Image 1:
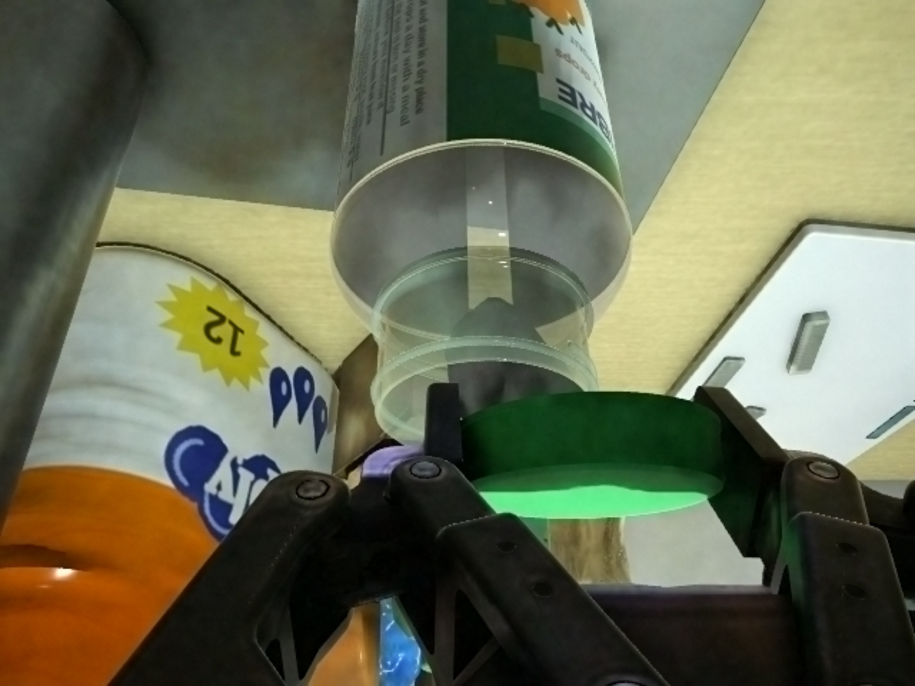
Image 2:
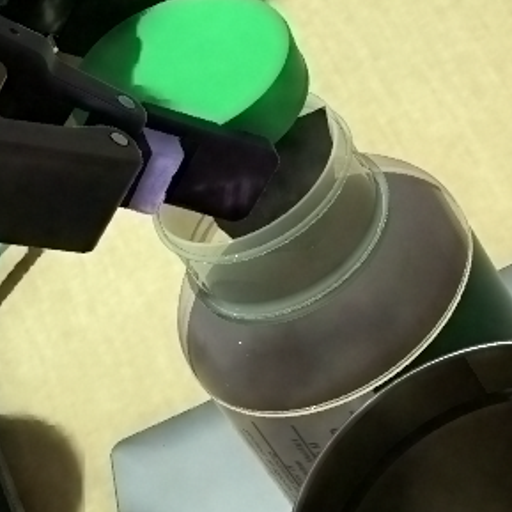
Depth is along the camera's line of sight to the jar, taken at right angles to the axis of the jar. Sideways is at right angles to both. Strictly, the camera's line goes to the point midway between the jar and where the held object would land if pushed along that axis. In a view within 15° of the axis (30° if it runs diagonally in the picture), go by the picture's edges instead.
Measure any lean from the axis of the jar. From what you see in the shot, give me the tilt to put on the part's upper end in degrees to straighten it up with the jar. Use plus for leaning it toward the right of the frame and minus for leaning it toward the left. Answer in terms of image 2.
-9°

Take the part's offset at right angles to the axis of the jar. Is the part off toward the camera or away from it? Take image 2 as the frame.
away

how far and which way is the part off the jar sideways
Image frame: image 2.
2 mm left

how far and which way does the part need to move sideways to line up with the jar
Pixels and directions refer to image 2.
2 mm right
